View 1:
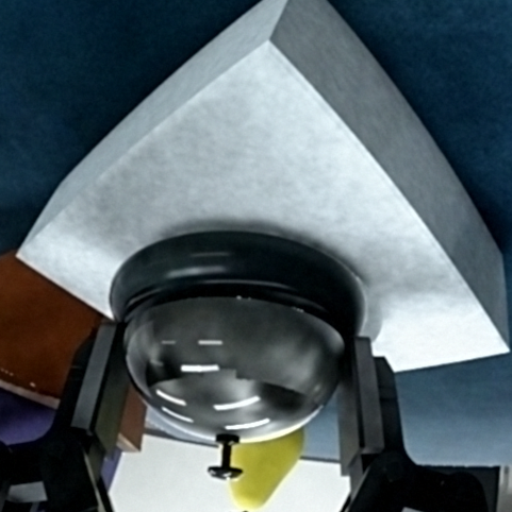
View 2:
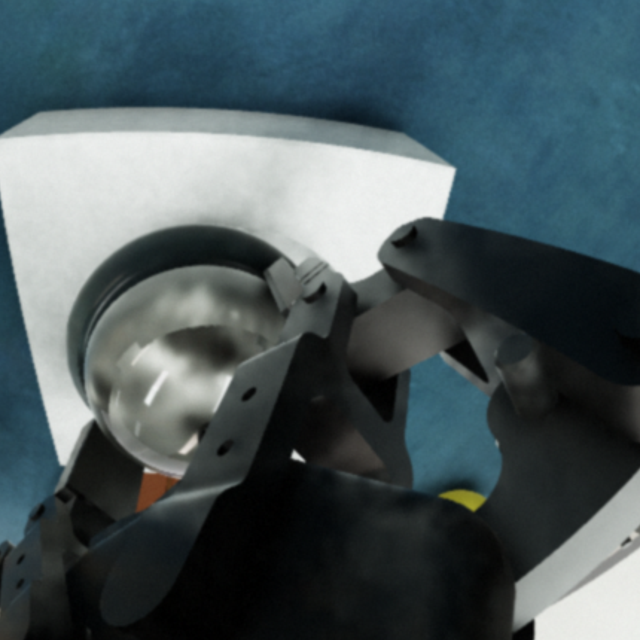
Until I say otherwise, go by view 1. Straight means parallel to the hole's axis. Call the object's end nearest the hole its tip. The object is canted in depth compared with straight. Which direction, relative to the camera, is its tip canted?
Away from the camera
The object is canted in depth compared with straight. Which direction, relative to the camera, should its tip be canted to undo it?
Toward the camera
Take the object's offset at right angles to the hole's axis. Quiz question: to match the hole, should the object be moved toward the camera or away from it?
Away from it
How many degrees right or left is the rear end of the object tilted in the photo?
10° right.
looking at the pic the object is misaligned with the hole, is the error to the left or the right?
to the left
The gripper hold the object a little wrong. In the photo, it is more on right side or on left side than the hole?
Left side
